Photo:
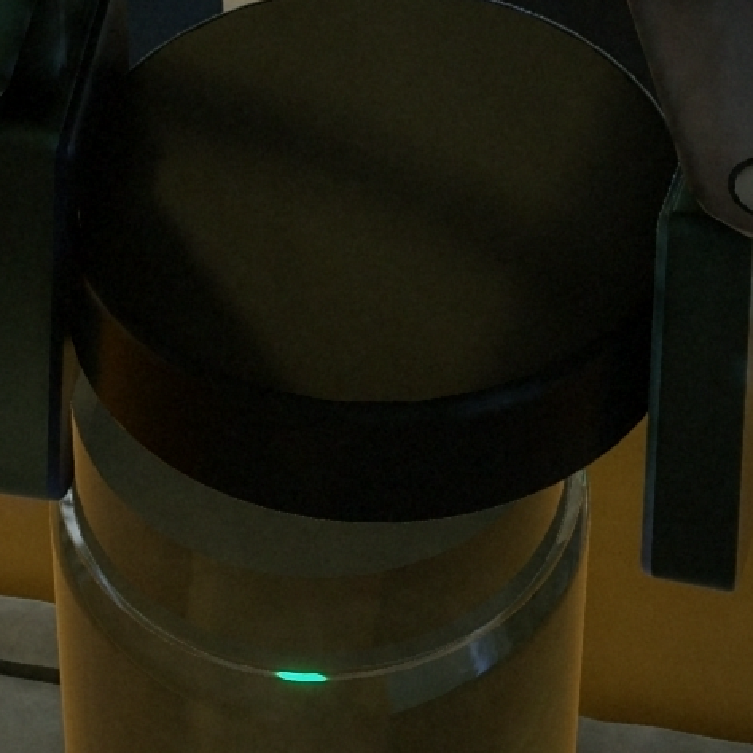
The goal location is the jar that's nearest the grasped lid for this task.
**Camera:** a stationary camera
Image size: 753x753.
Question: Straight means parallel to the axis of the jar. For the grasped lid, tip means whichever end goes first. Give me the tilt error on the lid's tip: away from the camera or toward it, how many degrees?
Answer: Toward the camera, 6°

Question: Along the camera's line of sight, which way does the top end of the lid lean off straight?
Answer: Away from the camera

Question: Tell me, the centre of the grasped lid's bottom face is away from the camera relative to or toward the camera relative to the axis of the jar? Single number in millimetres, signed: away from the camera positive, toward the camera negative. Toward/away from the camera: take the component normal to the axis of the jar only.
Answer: 0.5

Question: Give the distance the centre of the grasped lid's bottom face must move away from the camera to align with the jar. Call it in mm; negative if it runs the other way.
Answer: -0.5

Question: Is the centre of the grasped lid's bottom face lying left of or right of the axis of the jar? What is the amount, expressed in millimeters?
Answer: Right, 4.0 mm

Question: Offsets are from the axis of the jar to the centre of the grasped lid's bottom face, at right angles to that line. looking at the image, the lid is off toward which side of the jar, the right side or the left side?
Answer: the right side

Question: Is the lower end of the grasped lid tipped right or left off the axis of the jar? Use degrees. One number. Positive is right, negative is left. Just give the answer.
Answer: 0
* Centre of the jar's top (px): (319, 374)
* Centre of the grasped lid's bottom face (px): (377, 299)
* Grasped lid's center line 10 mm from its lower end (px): (377, 195)
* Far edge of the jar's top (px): (321, 182)
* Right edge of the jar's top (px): (571, 375)
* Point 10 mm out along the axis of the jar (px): (319, 285)
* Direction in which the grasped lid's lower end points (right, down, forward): [0.02, 0.71, 0.70]
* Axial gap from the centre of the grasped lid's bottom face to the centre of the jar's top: 7.9 mm
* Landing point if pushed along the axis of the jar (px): (376, 369)
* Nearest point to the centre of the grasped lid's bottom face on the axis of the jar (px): (319, 304)
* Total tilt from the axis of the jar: 6°
